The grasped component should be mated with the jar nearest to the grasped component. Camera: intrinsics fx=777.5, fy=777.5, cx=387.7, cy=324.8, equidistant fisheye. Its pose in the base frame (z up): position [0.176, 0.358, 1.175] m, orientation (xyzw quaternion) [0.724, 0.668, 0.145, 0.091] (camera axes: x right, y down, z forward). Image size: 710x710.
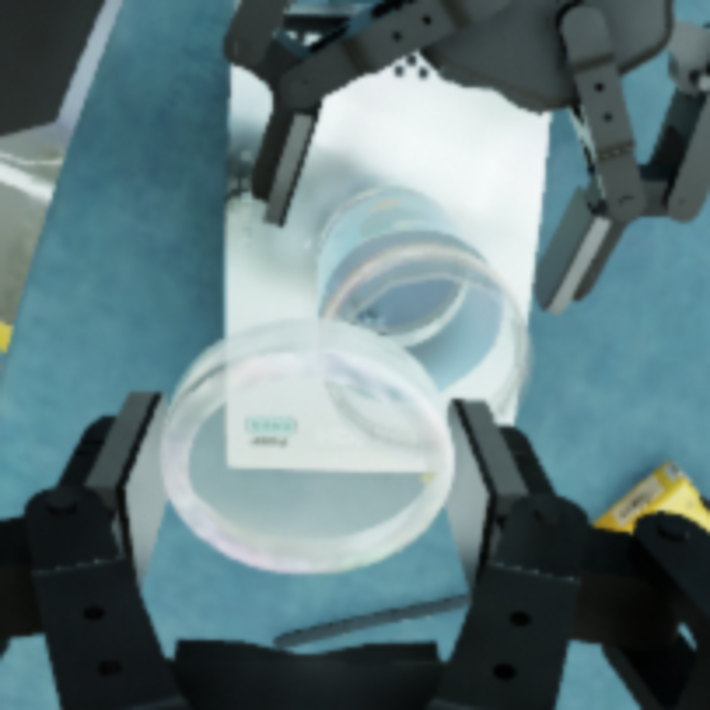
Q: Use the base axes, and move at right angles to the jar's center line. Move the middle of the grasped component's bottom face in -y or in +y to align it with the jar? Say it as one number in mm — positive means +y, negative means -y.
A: 29.9
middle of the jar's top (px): (431, 371)
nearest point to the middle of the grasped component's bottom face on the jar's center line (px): (457, 443)
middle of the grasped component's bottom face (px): (306, 441)
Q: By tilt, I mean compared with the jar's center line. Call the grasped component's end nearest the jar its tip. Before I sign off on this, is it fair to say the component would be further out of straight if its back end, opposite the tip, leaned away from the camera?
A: Yes
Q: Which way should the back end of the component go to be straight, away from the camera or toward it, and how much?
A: Toward the camera, 10 degrees.
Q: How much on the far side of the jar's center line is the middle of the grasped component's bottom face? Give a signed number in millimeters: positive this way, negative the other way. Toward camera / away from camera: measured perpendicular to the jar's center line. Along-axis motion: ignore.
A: -6.4
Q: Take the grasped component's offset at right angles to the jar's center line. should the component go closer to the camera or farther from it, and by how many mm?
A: farther from the camera, 6.4 mm
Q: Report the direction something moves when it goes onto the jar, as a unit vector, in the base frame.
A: [0.00, 0.00, -1.00]
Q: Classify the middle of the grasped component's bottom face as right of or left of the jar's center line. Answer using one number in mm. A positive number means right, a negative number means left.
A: -29.5
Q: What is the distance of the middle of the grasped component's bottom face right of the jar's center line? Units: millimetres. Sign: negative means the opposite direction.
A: -29.5
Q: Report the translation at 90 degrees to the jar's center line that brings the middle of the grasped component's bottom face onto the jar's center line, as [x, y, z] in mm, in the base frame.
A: [3.8, 29.9, 0.0]
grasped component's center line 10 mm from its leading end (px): (306, 473)
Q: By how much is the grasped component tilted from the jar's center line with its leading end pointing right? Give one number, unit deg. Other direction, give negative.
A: 3
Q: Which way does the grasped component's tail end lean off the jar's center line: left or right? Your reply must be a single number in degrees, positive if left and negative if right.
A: 3
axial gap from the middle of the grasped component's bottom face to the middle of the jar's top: 37.9 mm
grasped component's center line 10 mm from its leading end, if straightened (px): (306, 465)
